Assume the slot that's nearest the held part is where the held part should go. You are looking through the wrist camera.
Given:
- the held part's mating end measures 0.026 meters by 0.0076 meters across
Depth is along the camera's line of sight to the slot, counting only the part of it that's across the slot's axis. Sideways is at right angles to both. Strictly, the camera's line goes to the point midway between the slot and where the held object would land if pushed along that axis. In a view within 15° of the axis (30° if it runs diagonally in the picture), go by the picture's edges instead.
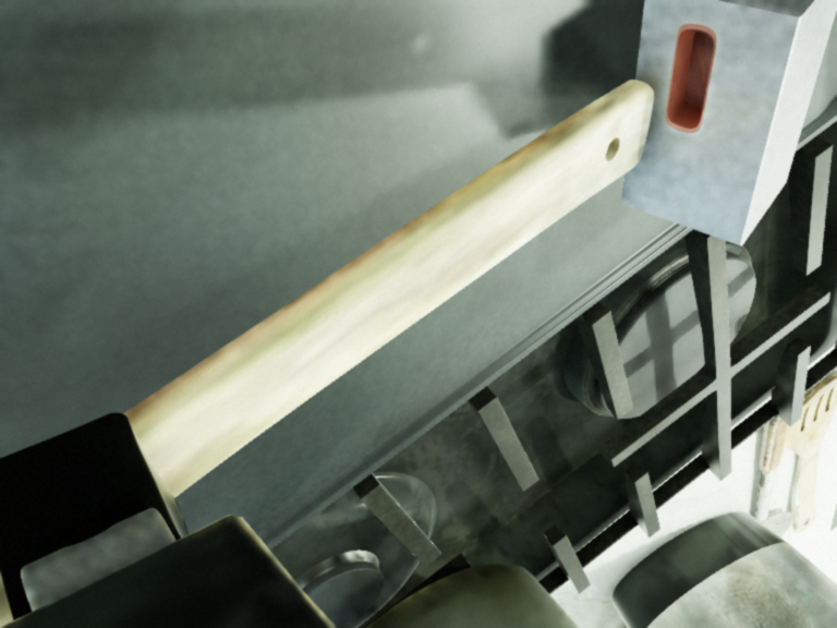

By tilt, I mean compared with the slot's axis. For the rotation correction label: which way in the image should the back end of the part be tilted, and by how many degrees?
Right, 6°
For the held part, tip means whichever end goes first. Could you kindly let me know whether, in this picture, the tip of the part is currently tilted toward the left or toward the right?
The tip is tilted toward the right.
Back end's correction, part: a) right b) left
a
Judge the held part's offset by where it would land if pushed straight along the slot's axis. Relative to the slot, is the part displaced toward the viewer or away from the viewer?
Away from the viewer
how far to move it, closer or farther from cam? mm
closer, 17.7 mm
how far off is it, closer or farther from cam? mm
farther, 17.7 mm
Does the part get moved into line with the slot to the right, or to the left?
right
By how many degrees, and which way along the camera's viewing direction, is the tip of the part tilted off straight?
5° away from the camera
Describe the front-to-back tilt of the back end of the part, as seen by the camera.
Leaning toward the camera
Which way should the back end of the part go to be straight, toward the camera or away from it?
Away from the camera, by 5°.
